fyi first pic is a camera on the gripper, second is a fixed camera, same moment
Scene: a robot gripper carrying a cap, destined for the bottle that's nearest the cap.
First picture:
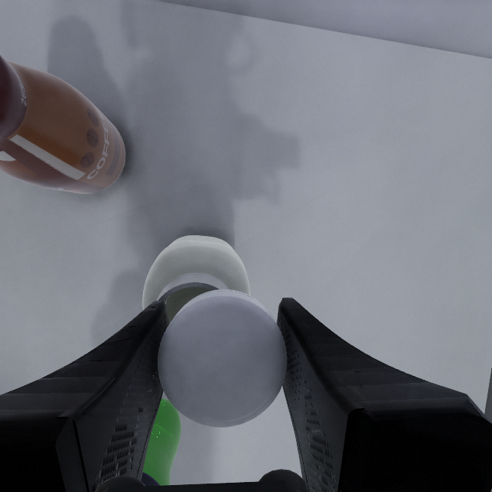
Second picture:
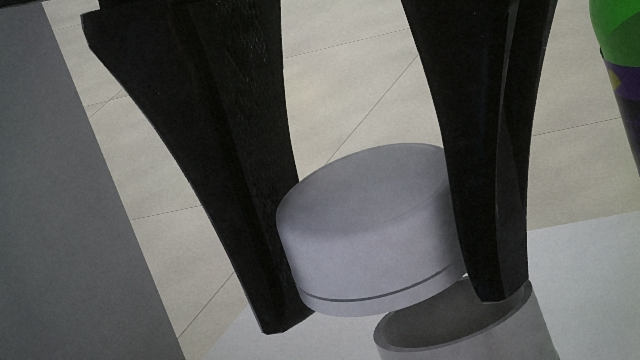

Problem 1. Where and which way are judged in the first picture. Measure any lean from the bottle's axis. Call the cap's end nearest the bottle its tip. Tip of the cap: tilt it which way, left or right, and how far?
4° to the left
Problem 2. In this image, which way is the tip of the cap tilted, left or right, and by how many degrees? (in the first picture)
Right, 4 degrees
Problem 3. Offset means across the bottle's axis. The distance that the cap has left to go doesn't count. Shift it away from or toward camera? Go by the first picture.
Toward
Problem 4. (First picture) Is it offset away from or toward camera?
Away
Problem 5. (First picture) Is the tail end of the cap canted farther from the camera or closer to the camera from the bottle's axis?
closer
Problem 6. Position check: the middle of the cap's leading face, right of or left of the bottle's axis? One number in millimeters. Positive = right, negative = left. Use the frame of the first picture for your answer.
10.1
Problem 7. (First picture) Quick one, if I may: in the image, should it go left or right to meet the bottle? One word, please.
left
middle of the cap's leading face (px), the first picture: (223, 346)
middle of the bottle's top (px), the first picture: (194, 326)
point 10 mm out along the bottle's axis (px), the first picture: (193, 336)
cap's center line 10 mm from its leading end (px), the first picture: (223, 354)
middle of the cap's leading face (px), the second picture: (390, 262)
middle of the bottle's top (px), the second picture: (452, 310)
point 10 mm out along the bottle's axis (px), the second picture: (436, 266)
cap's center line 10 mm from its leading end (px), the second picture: (376, 220)
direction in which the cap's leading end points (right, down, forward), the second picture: [0.30, 0.86, 0.42]
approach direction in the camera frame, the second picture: [0.33, 0.90, 0.29]
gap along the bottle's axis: 11.4 mm
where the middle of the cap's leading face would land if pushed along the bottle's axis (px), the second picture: (409, 312)
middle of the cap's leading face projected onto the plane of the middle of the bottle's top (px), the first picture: (222, 334)
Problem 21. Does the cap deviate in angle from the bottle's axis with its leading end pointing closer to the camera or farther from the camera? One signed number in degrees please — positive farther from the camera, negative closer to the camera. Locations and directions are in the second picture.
8
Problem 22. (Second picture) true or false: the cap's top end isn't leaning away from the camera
true
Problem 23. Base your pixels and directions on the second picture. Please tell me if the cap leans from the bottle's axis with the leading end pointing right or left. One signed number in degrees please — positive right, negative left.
-1
